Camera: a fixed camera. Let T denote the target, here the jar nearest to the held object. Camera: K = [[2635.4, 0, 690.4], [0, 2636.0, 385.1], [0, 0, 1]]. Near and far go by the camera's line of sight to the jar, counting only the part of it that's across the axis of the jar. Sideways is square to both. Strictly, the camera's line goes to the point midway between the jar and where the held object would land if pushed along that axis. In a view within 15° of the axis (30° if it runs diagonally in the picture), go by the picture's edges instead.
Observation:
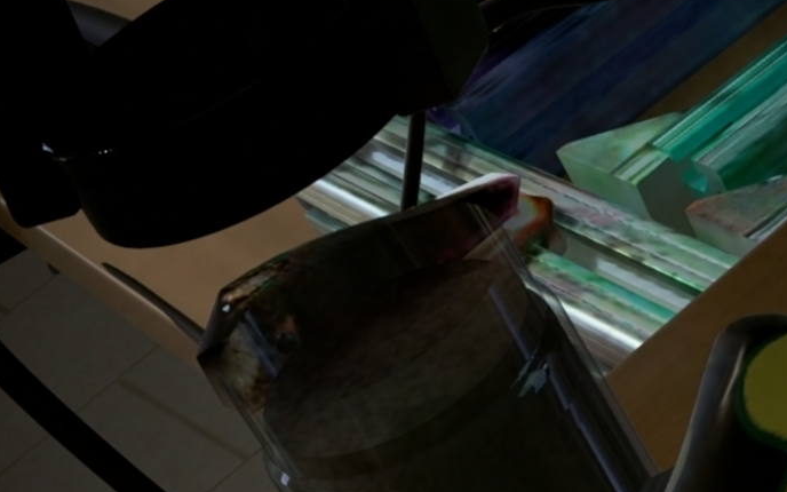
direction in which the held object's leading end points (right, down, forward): [0.42, 0.76, 0.50]
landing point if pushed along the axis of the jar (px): (395, 345)
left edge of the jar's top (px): (265, 434)
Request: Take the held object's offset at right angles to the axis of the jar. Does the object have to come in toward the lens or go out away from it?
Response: in
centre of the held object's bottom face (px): (261, 132)
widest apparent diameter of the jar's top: 299 px
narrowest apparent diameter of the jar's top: 142 px
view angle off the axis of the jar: 62°
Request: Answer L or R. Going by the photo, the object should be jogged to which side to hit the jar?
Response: L
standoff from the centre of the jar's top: 33.3 mm
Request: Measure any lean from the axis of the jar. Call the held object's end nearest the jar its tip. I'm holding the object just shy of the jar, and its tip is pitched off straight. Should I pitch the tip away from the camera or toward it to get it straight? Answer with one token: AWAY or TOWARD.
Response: AWAY
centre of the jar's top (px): (393, 354)
